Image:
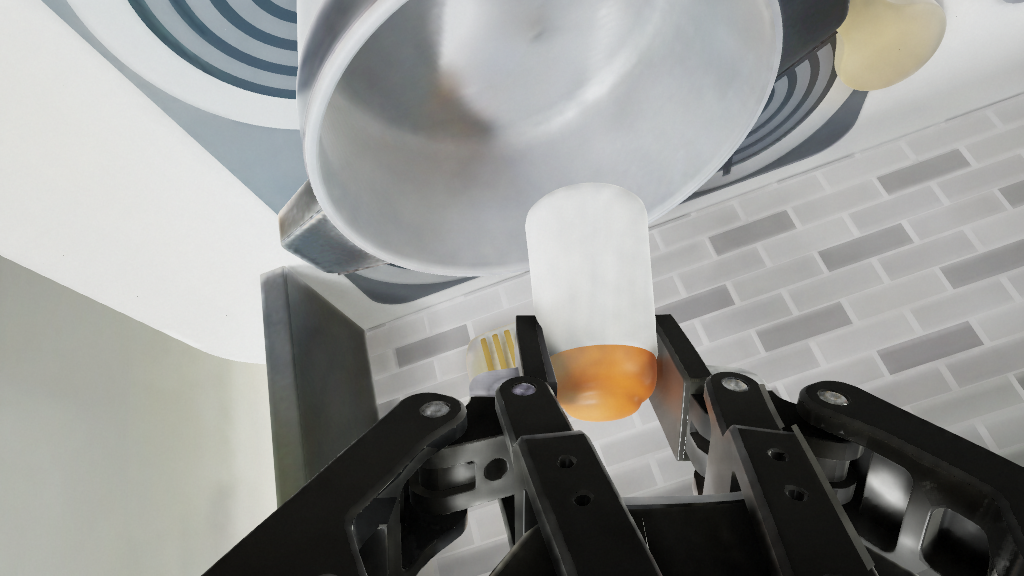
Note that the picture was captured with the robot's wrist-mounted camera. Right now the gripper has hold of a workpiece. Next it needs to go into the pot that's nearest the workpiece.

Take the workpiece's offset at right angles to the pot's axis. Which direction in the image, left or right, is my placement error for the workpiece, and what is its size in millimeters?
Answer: Right, 2.1 mm
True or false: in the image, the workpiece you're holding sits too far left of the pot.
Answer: False
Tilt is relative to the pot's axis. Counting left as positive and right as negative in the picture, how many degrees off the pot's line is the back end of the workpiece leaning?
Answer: 13.8°
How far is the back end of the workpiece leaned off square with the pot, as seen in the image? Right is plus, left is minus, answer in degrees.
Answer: -13.8°
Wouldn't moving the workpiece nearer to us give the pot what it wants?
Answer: Yes
